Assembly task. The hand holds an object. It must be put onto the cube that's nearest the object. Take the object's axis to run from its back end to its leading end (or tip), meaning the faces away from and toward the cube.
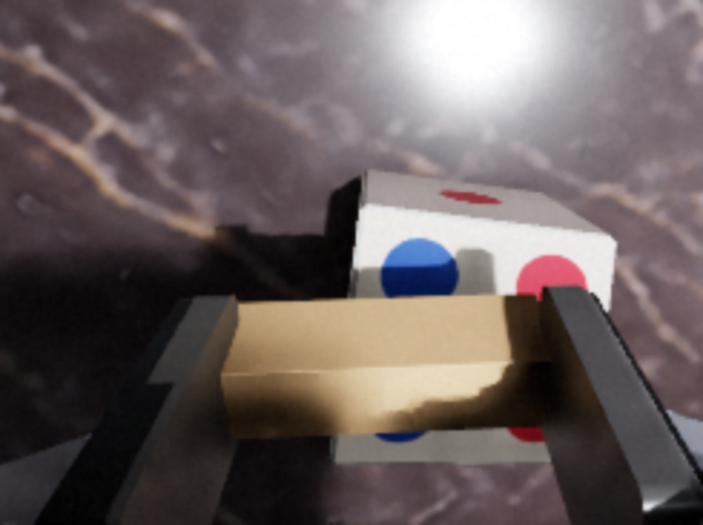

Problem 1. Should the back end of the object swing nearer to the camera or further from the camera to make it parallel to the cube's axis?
nearer
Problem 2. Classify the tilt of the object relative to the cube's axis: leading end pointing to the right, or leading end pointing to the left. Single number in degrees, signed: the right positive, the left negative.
4
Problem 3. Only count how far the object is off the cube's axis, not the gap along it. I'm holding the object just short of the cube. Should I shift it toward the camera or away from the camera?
I should shift it away from the camera.
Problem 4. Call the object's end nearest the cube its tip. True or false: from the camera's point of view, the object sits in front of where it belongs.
True
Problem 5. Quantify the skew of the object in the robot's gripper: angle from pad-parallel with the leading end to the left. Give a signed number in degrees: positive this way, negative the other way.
2
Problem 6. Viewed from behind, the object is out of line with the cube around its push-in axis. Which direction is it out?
Counterclockwise
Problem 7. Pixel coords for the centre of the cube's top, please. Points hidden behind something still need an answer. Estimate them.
x=475, y=345
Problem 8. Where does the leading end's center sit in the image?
x=387, y=329
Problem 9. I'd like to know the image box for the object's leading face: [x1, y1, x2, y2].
[232, 292, 533, 365]
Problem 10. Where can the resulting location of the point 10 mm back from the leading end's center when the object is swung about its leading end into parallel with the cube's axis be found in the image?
x=389, y=357
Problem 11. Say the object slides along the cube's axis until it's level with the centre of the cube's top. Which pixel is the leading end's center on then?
x=384, y=278
